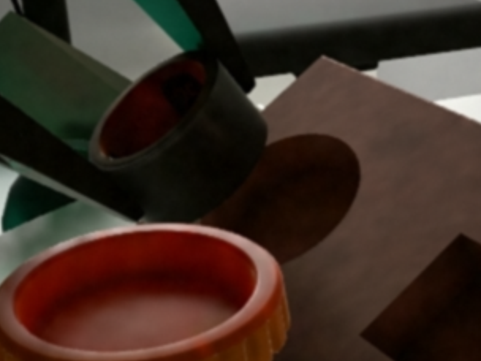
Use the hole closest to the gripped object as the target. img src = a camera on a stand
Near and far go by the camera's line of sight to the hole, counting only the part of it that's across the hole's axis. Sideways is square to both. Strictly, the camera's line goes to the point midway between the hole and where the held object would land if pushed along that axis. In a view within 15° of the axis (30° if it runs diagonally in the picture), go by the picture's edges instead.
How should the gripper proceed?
Swing the gripped object's rear end 6 deg to the right and 6 deg toward the viewer, pivoting on its leading end. Shift the gripped object 12.9 mm to the right and 14.7 mm toward the viewer. Then slide it straight in.
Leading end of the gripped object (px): (203, 168)
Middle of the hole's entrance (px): (278, 199)
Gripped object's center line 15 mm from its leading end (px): (172, 133)
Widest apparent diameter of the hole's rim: 179 px
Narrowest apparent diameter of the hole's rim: 111 px
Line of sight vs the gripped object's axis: 61 deg
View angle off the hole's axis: 52 deg
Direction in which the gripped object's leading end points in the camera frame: [0.57, 0.67, 0.47]
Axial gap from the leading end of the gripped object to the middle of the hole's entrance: 13.4 mm
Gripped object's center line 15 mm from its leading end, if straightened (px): (178, 132)
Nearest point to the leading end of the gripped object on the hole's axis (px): (257, 167)
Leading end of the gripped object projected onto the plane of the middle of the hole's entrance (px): (224, 198)
